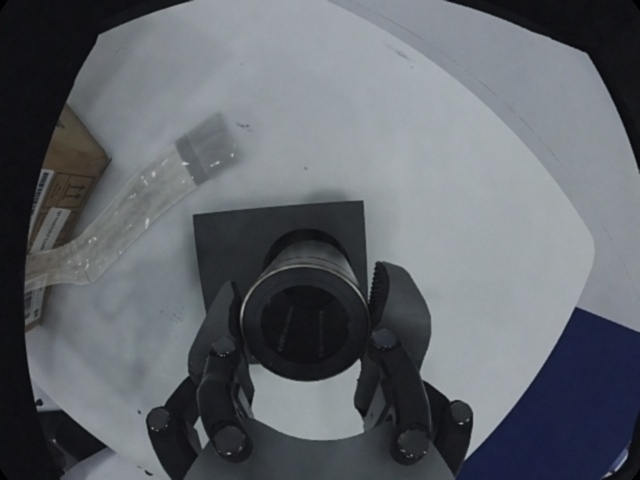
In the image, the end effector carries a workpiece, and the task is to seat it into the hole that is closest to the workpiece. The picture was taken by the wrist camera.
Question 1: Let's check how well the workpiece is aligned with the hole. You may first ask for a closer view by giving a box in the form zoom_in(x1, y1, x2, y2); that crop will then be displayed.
zoom_in(250, 200, 410, 360)
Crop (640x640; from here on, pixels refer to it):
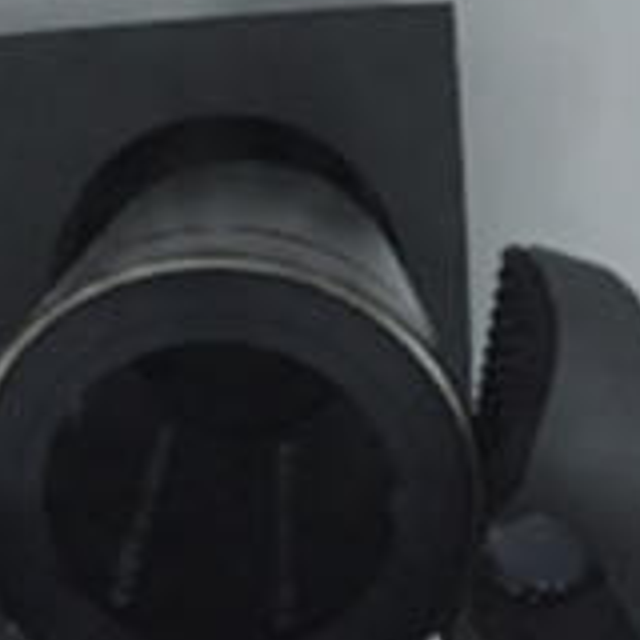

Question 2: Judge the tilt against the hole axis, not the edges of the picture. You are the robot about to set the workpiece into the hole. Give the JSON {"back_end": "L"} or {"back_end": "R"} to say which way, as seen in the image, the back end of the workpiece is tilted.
{"back_end": "L"}

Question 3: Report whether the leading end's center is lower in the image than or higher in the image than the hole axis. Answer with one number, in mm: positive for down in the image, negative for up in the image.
4
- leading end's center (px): (243, 323)
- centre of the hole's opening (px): (228, 292)
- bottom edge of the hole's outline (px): (230, 459)
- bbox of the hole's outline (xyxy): [50, 114, 404, 459]
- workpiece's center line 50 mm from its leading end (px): (228, 440)
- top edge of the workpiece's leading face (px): (242, 159)
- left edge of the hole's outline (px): (50, 293)
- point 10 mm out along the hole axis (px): (229, 307)
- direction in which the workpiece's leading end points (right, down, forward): [0.00, -0.12, 0.99]
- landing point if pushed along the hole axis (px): (242, 318)
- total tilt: 4 degrees
